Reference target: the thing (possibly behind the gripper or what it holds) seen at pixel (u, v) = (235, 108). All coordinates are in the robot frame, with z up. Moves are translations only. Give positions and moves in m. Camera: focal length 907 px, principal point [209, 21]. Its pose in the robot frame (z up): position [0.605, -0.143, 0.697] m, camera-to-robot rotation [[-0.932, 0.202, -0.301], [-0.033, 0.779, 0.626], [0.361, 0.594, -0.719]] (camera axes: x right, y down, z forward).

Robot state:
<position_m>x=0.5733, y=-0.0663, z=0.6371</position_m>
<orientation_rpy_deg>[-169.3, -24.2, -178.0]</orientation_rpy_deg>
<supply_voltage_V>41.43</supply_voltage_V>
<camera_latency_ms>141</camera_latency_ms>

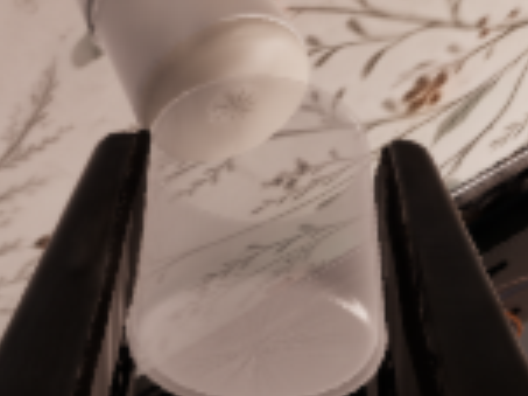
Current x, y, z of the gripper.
x=0.5733, y=-0.0663, z=0.6371
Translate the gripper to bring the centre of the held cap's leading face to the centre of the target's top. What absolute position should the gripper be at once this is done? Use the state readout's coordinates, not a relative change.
x=0.5730, y=-0.0666, z=0.6294
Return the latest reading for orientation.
[-169.3, -24.2, -178.0]
